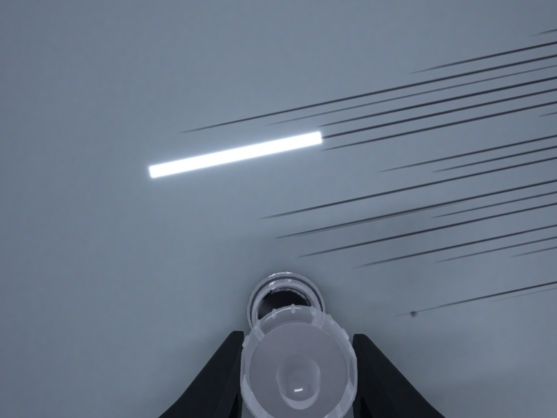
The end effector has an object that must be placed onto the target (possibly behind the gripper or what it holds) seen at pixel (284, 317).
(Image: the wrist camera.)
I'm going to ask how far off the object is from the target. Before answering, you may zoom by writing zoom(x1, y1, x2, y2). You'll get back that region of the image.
zoom(180, 188, 410, 418)
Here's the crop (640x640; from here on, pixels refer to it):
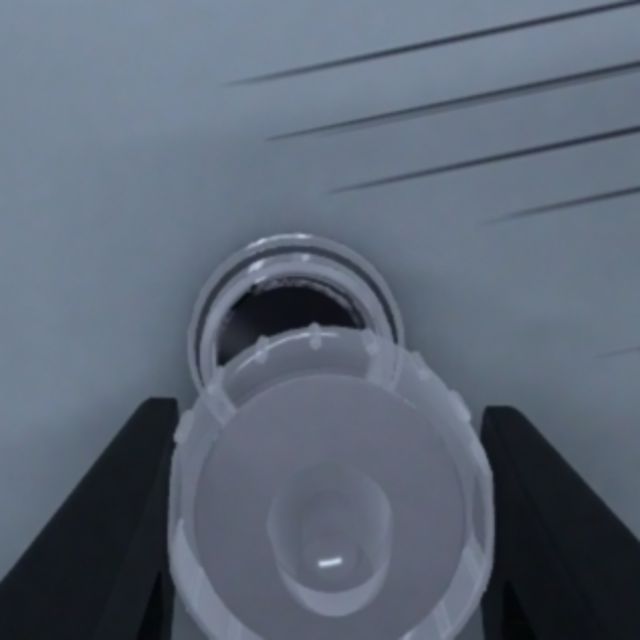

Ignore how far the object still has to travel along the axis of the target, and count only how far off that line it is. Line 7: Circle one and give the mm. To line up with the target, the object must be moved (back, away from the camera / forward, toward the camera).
Forward, toward the camera, 2 mm

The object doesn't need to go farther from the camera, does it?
No, it doesn't.

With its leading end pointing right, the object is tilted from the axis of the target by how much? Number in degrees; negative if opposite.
1

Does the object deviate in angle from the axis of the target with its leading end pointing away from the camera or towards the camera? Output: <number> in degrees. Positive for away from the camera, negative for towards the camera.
6

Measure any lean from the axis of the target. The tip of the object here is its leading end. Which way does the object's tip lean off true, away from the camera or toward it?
Away

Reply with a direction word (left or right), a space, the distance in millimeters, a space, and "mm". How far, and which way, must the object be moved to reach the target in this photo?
left 3 mm
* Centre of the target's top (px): (291, 359)
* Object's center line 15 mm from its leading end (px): (331, 536)
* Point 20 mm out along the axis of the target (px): (295, 412)
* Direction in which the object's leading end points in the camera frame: [0.02, 0.07, 1.00]
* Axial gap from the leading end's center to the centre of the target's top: 36 mm
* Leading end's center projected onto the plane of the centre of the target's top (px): (312, 369)
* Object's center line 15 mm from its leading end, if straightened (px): (335, 552)
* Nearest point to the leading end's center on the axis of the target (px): (299, 467)
